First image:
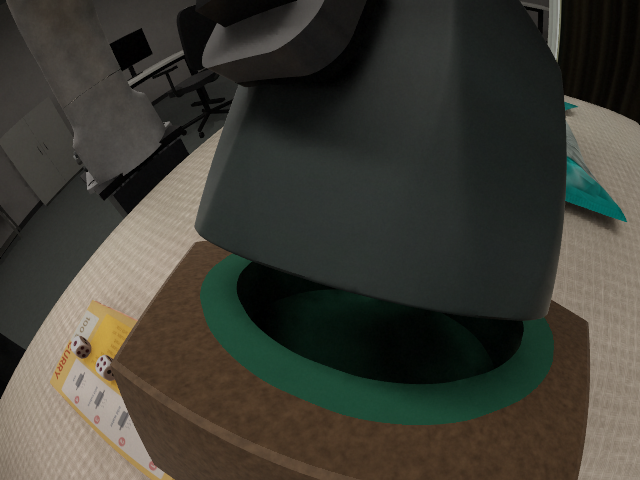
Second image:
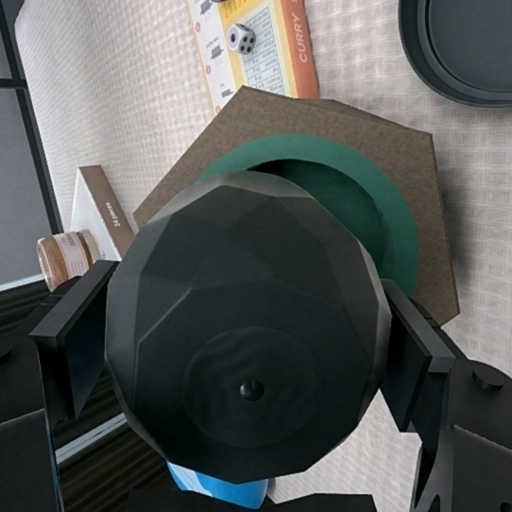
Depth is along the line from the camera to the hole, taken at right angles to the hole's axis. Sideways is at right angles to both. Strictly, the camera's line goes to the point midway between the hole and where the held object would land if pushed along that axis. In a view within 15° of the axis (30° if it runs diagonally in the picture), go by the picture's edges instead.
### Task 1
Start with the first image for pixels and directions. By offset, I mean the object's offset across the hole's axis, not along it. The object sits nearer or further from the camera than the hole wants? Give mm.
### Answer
Nearer, 14.8 mm.
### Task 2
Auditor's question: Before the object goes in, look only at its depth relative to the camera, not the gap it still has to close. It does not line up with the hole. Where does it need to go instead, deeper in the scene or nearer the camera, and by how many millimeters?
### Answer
Deeper in the scene, 14.8 mm
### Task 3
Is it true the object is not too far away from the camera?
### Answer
Yes
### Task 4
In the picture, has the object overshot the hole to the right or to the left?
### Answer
It has overshot to the left.
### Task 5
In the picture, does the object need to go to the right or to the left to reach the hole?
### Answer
It needs to go to the right.
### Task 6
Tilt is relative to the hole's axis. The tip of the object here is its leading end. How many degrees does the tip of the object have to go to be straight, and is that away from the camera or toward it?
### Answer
12.9°, away from the camera
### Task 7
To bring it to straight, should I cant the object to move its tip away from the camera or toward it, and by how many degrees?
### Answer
Tip away from the camera, 12.9°
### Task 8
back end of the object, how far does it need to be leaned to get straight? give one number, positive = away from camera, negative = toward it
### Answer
-12.9°
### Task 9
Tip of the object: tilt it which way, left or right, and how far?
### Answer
4.0° to the right
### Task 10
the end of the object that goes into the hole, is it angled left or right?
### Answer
left
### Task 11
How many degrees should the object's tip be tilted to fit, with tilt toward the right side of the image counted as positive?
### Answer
4.0°
